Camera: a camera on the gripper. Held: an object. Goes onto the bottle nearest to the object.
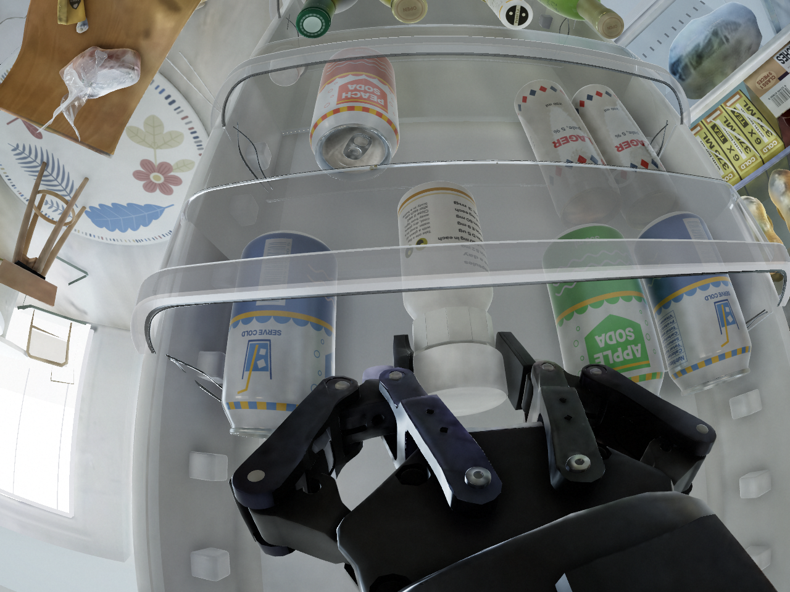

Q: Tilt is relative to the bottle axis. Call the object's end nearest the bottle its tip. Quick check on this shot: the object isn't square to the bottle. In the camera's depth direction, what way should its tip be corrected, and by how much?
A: Toward the camera, 10°
